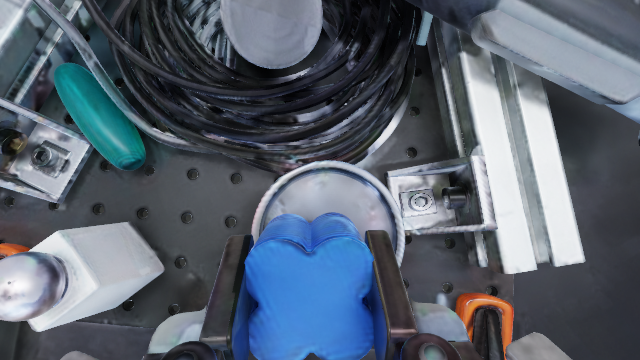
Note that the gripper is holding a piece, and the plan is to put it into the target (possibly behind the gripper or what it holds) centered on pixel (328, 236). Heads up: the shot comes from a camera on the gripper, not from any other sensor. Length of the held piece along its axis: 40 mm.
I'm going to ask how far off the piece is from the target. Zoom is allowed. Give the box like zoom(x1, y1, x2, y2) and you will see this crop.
zoom(160, 10, 510, 360)
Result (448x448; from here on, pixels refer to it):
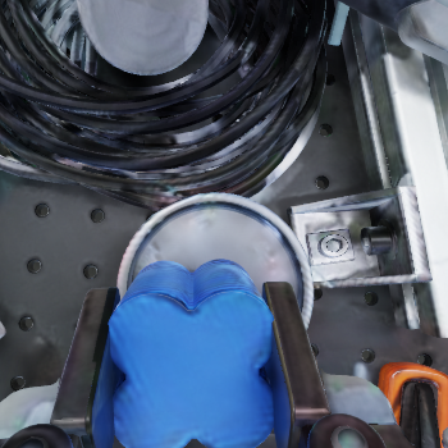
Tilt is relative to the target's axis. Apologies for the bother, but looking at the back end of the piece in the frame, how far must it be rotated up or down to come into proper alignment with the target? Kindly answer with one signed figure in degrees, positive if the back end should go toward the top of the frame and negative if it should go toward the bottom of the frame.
+10°
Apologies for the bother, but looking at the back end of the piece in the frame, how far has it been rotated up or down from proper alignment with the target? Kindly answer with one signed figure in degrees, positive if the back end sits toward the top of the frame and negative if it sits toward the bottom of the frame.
-10°
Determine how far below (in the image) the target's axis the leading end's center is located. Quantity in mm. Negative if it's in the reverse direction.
8
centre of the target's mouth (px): [215, 290]
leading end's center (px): [193, 318]
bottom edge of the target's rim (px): [215, 381]
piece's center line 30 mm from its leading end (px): [192, 356]
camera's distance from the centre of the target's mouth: 14.6 cm
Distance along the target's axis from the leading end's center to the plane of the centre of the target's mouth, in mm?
Unclear when looking along the axis: about 0 to 14 mm. A look from the side would help.
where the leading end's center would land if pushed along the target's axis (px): [193, 316]
